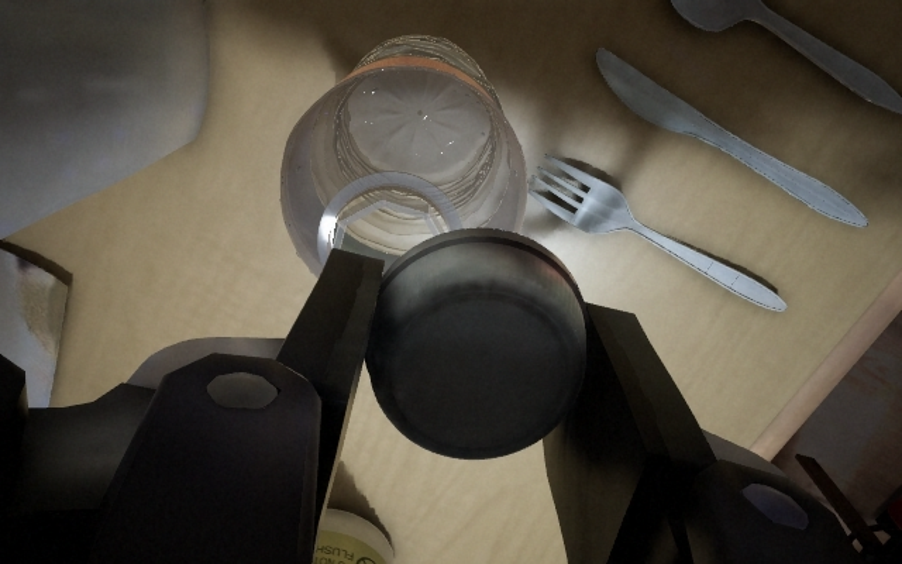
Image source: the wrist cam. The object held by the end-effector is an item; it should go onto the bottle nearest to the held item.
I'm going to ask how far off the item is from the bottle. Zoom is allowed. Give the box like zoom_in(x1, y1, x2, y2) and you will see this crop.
zoom_in(270, 50, 680, 460)
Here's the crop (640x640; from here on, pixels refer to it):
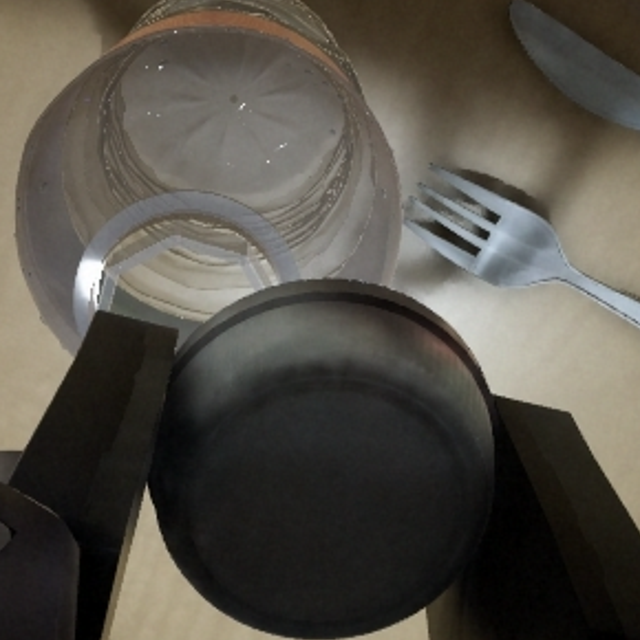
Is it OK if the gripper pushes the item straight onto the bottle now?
No. Shift the item 14.4 mm to the left and 7.7 mm away from the viewer. Then guide it straight on.
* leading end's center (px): (320,440)
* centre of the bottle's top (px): (185,327)
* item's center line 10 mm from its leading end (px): (324,501)
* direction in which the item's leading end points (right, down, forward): [0.00, -0.40, 0.91]
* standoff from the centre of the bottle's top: 46.0 mm
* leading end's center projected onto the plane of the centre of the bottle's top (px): (302,276)
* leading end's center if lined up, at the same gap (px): (150,510)
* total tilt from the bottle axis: 2°
